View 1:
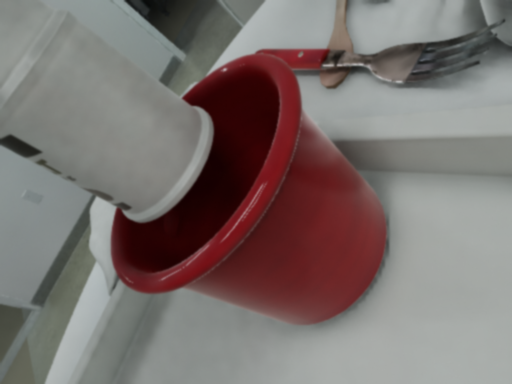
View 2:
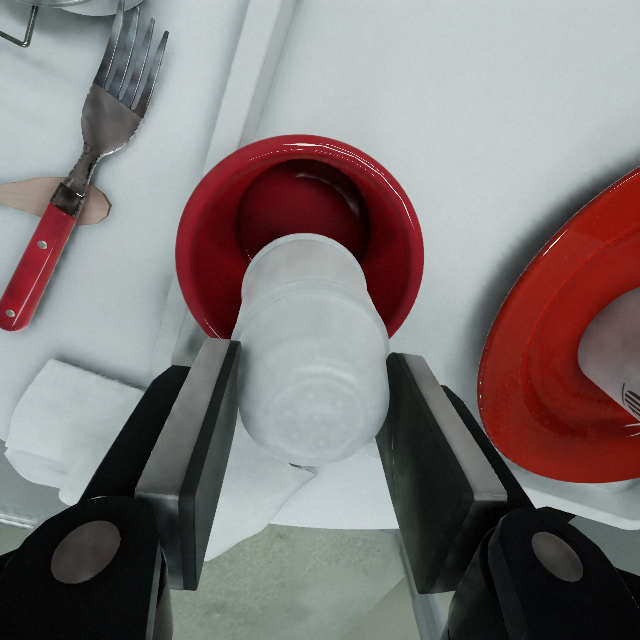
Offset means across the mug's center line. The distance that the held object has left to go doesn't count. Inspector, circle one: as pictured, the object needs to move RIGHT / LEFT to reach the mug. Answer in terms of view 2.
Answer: Left
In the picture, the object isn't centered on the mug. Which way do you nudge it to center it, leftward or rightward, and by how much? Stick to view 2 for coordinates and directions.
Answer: Leftward, 1.2 mm
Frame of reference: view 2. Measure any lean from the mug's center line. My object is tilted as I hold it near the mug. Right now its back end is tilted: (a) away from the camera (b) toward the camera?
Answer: b
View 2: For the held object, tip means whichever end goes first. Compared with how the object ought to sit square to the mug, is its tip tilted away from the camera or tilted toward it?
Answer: Away from the camera
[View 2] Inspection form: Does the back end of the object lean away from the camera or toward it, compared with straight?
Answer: The back end leans 4° toward the camera.
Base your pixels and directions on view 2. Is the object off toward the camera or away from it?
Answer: away
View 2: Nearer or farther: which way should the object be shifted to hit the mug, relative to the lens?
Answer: Nearer
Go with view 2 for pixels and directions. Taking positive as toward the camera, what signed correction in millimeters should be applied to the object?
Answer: +7.3 mm
